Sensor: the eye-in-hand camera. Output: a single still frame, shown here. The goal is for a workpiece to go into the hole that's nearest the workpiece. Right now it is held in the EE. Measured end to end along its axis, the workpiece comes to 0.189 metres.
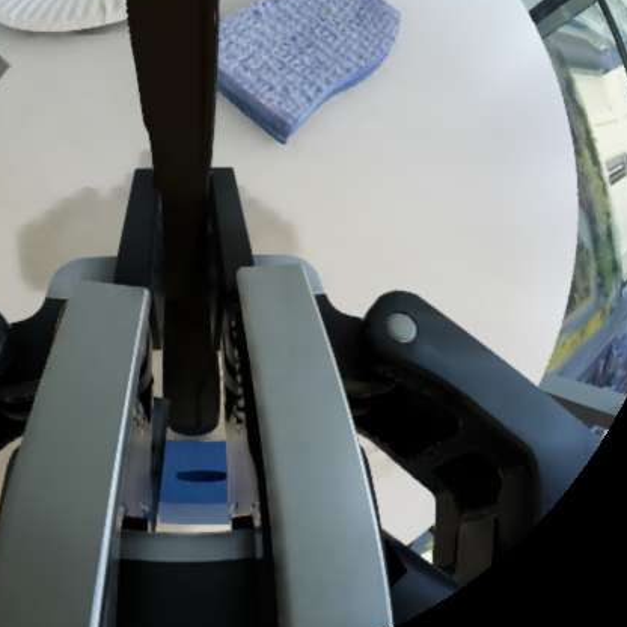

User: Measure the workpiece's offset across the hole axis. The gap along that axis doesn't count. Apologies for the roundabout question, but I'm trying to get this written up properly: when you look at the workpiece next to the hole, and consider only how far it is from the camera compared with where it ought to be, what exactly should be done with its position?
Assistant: Move it closer to the camera
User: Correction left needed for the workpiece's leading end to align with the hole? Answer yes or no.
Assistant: No
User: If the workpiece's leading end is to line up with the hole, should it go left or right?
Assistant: Right
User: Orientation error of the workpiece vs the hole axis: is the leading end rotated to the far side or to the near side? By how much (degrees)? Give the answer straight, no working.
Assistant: 1° to the far side
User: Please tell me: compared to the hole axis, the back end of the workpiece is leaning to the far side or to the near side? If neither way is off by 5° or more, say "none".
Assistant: none
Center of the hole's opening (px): (201, 476)
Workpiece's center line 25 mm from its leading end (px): (192, 399)
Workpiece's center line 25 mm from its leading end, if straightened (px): (193, 398)
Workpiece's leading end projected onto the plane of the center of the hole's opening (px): (191, 462)
